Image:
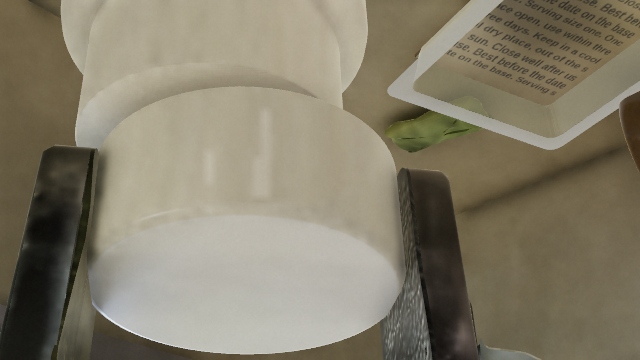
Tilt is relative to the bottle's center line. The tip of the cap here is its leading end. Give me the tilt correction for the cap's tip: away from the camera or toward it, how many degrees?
Toward the camera, 2°
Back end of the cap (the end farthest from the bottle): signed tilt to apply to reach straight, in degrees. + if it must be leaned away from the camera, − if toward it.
2°
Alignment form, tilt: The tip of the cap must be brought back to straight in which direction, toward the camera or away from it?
The tip must be brought back 2° toward the camera.
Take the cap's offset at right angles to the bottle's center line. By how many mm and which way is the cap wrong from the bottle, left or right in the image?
5.5 mm right
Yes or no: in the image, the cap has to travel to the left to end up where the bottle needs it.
Yes
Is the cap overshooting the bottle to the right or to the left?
right
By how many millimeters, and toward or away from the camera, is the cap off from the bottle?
2.1 mm away from the camera.
